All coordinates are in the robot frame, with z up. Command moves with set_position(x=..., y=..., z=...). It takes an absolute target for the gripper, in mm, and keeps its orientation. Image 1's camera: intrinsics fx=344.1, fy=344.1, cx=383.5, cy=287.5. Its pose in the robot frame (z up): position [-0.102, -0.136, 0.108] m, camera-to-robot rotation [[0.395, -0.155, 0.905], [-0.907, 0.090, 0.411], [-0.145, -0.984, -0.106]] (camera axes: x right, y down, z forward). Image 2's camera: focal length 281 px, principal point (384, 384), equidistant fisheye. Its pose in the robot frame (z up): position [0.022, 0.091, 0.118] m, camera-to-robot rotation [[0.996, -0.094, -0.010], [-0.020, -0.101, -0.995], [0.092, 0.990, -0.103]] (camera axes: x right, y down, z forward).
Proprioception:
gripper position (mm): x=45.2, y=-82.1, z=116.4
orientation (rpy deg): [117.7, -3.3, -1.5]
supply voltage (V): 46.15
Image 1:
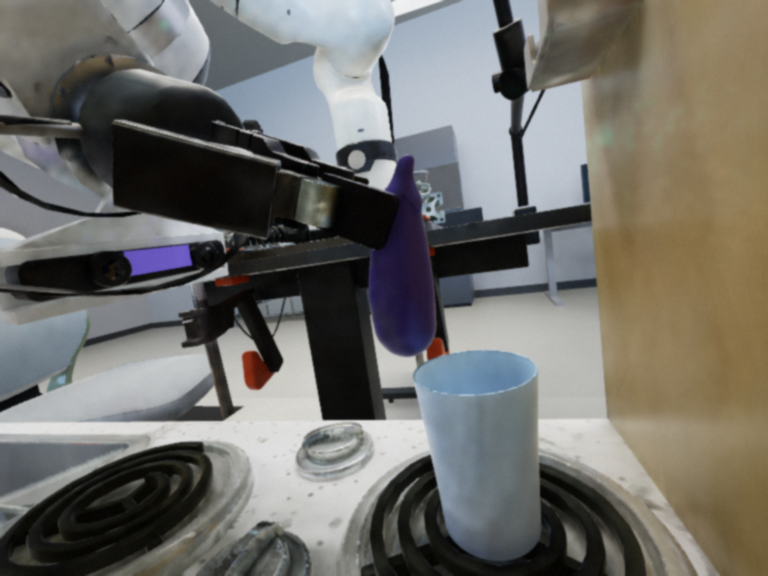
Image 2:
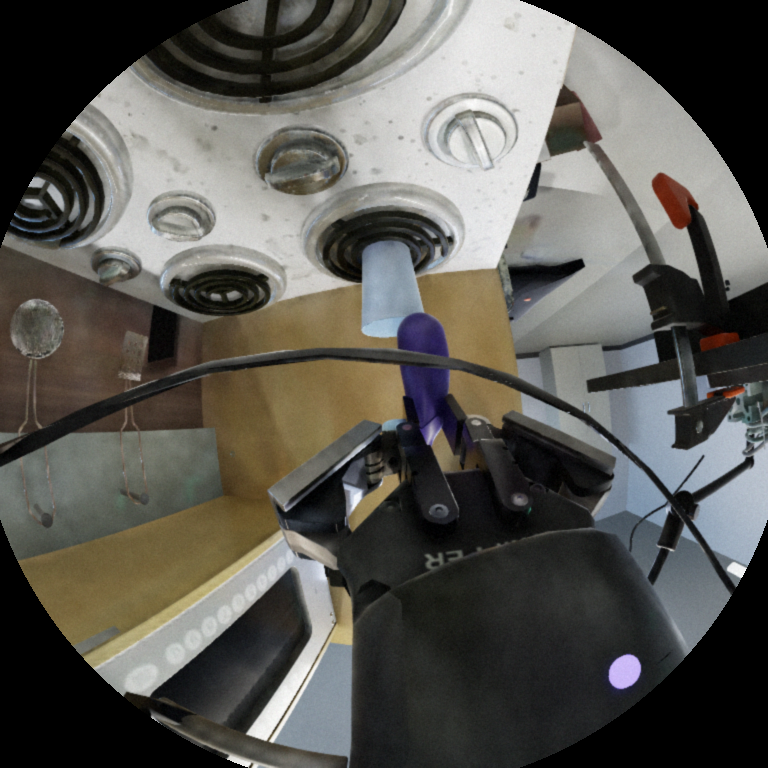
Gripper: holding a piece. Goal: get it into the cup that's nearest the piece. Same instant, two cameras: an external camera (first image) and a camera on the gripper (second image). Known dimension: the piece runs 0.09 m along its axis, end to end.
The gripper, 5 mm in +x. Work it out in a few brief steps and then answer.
Now at x=45.2, y=-82.1, z=116.4
Move by x=5.0, y=0.0, z=0.0
x: 45.2 + 5.0 = 50.2
y: -82.1 + 0.0 = -82.1
z: 116.4 + 0.0 = 116.4
Answer: set_position(x=50.2, y=-82.1, z=116.4)
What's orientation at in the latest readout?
[117.7, -3.3, -1.5]
